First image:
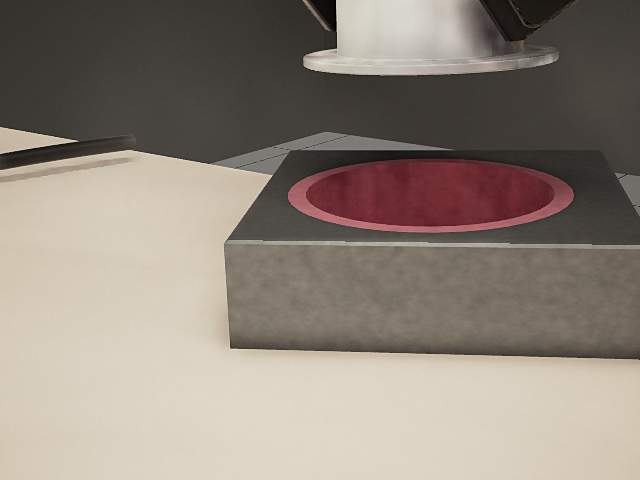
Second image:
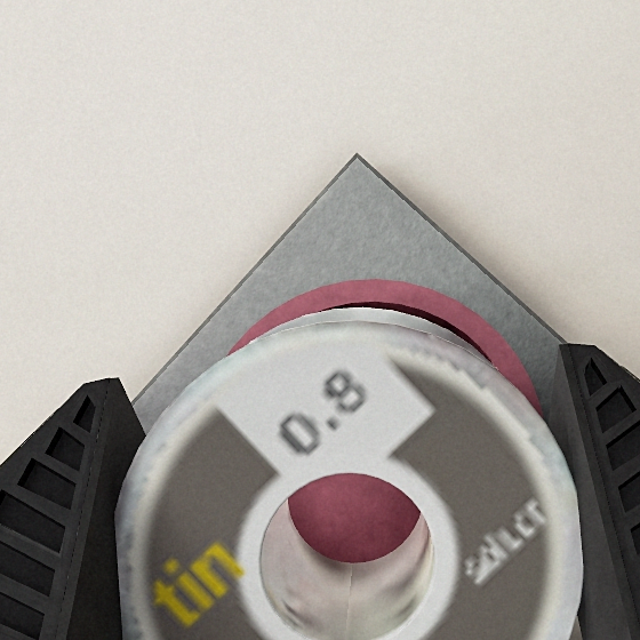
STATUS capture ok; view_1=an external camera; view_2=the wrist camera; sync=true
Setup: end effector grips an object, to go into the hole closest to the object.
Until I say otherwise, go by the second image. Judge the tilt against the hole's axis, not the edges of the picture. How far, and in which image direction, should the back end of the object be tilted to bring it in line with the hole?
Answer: 4° to the left
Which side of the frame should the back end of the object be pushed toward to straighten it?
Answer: Left
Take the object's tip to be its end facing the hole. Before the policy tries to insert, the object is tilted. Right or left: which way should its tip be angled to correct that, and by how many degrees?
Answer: Right, 4 degrees
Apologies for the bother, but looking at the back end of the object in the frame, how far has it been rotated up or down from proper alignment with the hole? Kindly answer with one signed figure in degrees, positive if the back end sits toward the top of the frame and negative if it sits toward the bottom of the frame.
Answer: -2°
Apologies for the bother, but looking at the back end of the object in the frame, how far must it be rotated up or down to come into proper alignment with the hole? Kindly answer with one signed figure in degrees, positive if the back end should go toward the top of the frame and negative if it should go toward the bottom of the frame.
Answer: +2°
